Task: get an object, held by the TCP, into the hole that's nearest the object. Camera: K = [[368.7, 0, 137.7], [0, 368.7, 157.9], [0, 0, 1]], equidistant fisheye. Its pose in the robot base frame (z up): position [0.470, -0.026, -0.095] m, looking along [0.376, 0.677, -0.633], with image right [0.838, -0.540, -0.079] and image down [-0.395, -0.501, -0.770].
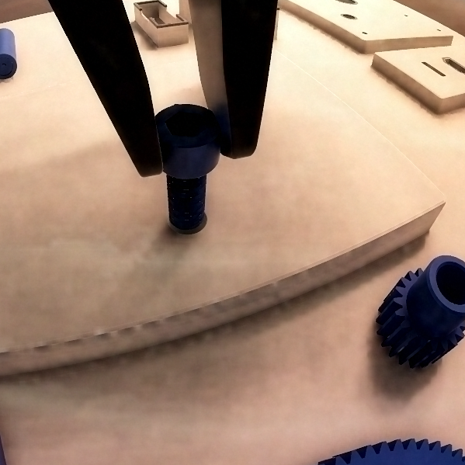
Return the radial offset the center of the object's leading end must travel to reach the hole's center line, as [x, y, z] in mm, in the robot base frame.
[0.2, -0.1, 0.0]
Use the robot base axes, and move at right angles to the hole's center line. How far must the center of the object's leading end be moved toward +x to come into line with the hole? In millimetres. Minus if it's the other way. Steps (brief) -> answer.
Move to the right ≈ 0.2 mm, along [0.78, -0.63, 0.00]
Move away from the viewer ≈ 0.1 mm, along [0.63, 0.78, 0.00]
x: 0.2 × 0.78 + 0.1 × 0.63 = 0.2 mm
=> 0.2
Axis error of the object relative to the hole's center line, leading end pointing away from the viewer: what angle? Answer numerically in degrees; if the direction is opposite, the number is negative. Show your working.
If it were straight, the object would be seen about 41° from end-on
It's seen about 36° from end-on
Its top leans 41 - 36 = 5° toward the viewer, so its leading end points away from the viewer
=> 5
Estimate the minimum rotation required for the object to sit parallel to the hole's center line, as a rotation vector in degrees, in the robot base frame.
[-4, 3, 0]
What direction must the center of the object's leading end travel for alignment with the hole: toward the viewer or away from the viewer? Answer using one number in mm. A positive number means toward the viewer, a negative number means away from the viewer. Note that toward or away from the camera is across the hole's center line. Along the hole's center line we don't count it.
-0.1
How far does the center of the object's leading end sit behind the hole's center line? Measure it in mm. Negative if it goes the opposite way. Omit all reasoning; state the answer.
-0.1
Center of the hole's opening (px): (187, 219)
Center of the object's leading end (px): (186, 216)
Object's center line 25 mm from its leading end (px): (187, 135)
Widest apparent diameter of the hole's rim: 38 px
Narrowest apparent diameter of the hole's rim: 29 px
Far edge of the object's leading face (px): (186, 203)
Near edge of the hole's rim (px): (187, 234)
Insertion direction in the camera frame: [0.08, 0.77, 0.63]
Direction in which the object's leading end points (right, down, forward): [0.09, 0.71, 0.70]
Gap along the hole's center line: 0.9 mm
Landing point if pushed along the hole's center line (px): (186, 219)
